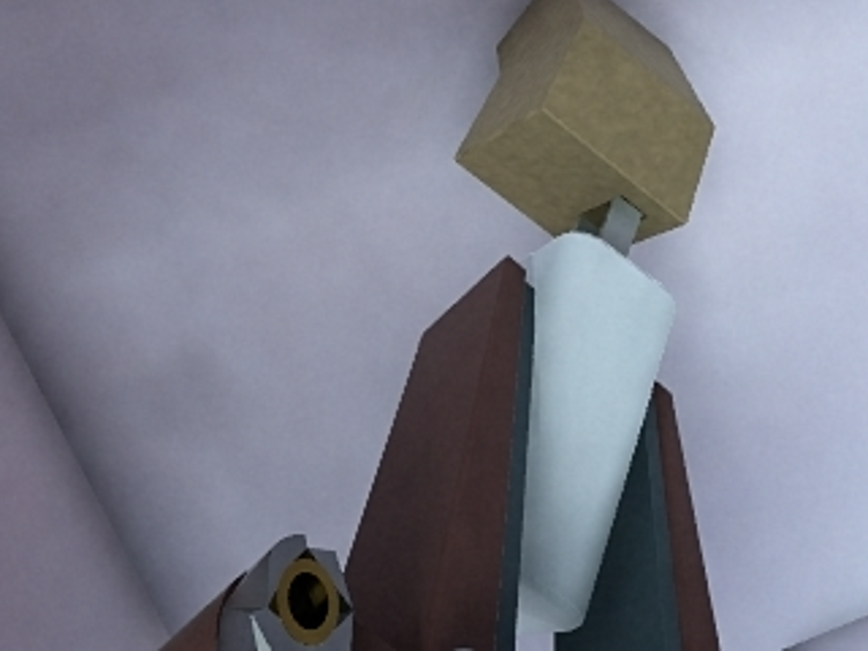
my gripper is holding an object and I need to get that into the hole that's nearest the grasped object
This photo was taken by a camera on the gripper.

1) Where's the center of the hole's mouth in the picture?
(612, 215)
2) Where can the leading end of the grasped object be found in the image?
(610, 215)
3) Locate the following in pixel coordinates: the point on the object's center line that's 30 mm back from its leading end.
(550, 366)
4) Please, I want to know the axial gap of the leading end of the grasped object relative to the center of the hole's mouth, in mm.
1 mm
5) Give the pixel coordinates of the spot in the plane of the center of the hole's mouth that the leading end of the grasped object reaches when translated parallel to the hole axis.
(612, 210)
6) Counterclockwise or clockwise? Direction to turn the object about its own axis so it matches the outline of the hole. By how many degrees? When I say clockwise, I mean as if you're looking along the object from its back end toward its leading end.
clockwise, 5°
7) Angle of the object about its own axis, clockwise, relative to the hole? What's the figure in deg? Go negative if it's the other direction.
-5
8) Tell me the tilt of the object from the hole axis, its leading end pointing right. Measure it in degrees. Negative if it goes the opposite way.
1
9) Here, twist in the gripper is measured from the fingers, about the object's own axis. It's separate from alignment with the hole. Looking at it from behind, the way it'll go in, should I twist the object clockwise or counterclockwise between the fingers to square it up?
clockwise
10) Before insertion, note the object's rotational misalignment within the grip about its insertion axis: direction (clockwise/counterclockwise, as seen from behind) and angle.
Counterclockwise, 7°
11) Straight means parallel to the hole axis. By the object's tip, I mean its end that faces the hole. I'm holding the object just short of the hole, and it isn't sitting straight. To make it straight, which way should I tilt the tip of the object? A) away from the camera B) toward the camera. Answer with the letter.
B
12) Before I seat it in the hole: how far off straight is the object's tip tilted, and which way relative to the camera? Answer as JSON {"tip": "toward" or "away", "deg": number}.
{"tip": "away", "deg": 3}
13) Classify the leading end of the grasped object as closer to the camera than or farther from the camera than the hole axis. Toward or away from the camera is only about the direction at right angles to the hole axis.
closer
